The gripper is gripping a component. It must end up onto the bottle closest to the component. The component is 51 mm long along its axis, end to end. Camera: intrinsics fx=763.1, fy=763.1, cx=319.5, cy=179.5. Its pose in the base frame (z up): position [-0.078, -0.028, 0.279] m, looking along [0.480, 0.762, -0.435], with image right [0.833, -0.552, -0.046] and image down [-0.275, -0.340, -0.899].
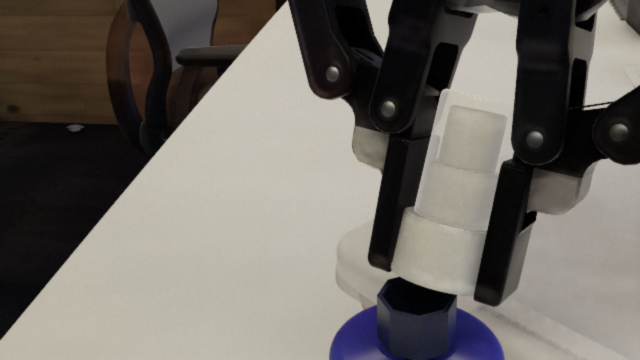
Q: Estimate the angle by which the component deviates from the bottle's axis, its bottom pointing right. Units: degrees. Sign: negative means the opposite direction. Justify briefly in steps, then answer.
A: Bottom at (439, 278)
50 mm back along its center line: (481, 100)
If it were straight, that would be at (444, 108)
The difference has a component of 39.5 px right
At about 3.96 px/mm, that's 39.5 / 3.96 = 10.0 mm
Its top leans asin(10.0 / 50) = 12° that way, so its bottom points left
Answer: -12

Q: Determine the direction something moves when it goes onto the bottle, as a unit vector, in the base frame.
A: [0.00, 0.00, -1.00]

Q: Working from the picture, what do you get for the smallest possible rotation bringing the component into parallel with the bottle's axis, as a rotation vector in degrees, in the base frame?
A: [6, -21, 0]

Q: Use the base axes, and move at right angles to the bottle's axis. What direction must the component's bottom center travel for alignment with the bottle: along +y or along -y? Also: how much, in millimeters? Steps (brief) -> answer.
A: Move right ≈ -6.3 mm, along [0.75, -0.66, 0.00]
Move farther from the camera ≈ -0.3 mm, along [0.66, 0.75, 0.00]
y: -6.3 × -0.66 + -0.3 × 0.75 = 3.9 mm
Answer: +y, 3.9 mm

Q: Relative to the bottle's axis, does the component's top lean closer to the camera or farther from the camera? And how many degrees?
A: Farther, 19 degrees

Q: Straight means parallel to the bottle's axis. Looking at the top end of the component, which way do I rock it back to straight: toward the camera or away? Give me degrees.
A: Toward the camera, 19°

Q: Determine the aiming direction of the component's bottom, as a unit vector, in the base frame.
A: [-0.36, -0.11, -0.93]

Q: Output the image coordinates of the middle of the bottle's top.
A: (416, 294)

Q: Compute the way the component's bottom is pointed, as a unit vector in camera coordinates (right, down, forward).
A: [-0.20, 0.97, 0.15]

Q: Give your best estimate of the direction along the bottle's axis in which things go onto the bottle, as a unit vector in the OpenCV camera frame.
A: [0.05, 0.90, 0.43]

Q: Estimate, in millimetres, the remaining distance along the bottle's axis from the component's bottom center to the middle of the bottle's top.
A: 5.4 mm

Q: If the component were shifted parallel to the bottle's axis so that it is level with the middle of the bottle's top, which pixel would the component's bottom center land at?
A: (439, 295)
